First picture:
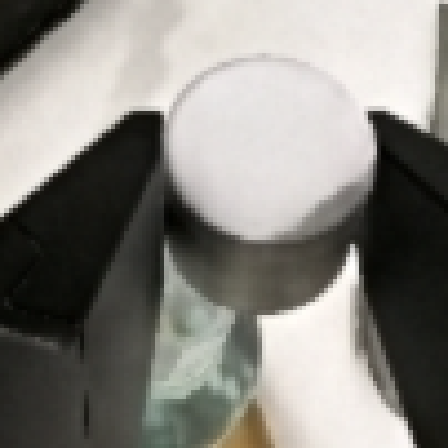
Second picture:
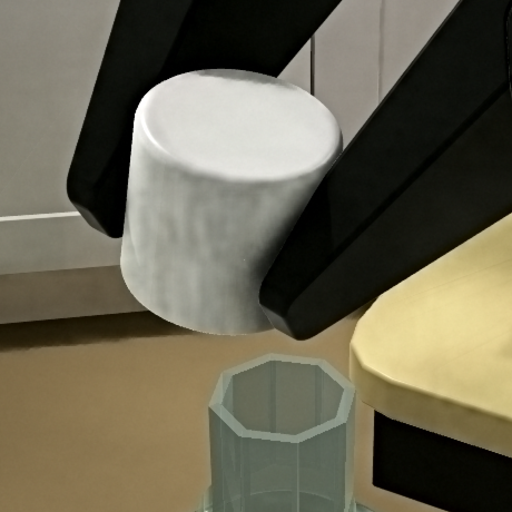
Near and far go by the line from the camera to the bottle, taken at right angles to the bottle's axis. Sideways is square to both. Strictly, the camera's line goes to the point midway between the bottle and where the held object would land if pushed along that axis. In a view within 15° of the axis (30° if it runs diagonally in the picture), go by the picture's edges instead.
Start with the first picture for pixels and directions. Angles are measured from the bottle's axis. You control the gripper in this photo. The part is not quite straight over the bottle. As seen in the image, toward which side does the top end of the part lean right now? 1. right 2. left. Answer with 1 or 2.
2
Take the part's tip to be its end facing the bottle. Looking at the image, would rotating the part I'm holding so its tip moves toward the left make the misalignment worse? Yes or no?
No
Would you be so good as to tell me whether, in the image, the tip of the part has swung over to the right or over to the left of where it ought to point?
It has swung 9° over to the right.
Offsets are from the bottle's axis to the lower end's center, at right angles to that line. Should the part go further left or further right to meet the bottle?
left
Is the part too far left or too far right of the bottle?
right
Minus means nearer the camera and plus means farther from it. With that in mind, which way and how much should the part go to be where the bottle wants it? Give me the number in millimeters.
-4.9 mm
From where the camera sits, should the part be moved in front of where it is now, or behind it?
in front
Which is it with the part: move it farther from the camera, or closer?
Move it closer to the camera, 4.9 mm.
